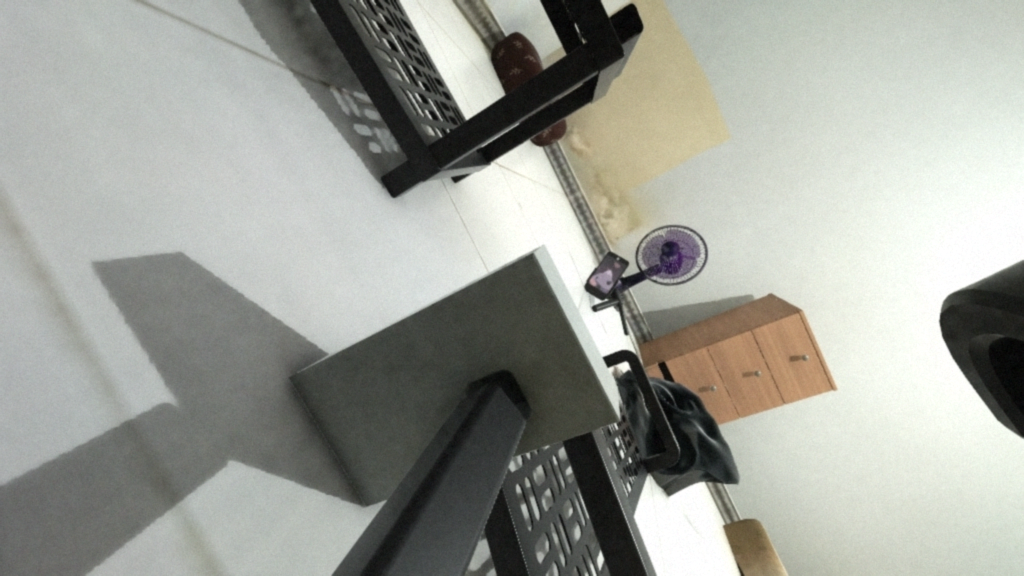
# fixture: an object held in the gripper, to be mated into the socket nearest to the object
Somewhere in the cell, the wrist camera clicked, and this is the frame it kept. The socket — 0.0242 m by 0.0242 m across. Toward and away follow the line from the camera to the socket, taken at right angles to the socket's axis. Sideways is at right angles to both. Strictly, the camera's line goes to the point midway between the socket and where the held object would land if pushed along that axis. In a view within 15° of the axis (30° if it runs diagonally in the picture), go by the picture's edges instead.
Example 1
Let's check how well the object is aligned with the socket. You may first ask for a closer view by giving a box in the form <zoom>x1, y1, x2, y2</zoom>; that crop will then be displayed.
<zoom>310, 216, 670, 576</zoom>
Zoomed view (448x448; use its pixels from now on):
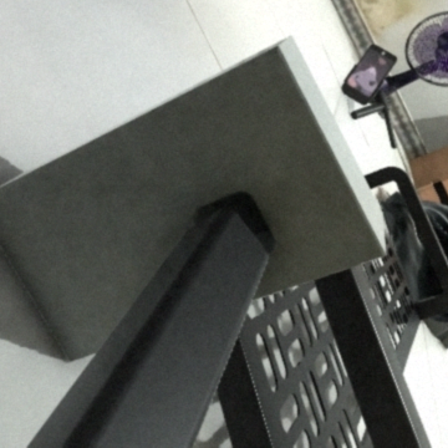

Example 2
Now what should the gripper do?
Tilt the object's back end 4 degrees towards the camera, pivoting on its leading end. Twist it 11 degrees clockwise, as seen from its back end. Shift the object 2 mm away from the camera. Then push it straight in.

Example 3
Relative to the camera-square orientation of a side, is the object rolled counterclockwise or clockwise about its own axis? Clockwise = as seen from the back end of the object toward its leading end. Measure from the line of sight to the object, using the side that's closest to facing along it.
clockwise
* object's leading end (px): (225, 246)
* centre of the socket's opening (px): (233, 230)
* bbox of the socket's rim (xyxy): [188, 187, 280, 270]
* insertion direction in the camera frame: [0.22, -0.22, 0.95]
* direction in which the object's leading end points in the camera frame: [0.27, -0.26, 0.93]
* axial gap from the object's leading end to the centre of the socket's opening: 13 mm
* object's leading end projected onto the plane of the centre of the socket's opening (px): (236, 226)
